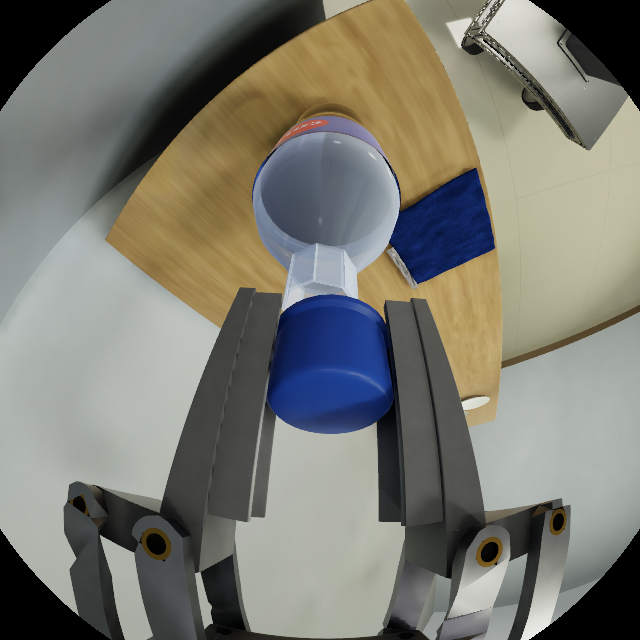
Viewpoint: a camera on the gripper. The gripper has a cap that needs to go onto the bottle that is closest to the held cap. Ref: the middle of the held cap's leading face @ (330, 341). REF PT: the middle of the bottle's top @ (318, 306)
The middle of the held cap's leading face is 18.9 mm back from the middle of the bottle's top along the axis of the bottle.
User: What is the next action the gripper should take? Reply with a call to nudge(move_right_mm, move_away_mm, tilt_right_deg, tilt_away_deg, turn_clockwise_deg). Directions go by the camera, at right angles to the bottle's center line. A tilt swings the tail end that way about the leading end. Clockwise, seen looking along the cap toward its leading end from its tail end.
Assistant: nudge(-4.3, 7.0, 0, 12, 0)
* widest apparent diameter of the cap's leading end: 115 px
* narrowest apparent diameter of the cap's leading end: 82 px
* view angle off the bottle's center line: 50 degrees
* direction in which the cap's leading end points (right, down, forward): [0.04, -0.65, 0.76]
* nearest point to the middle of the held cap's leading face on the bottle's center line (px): (315, 352)
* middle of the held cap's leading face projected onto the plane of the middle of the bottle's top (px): (332, 294)
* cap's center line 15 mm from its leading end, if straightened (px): (329, 389)
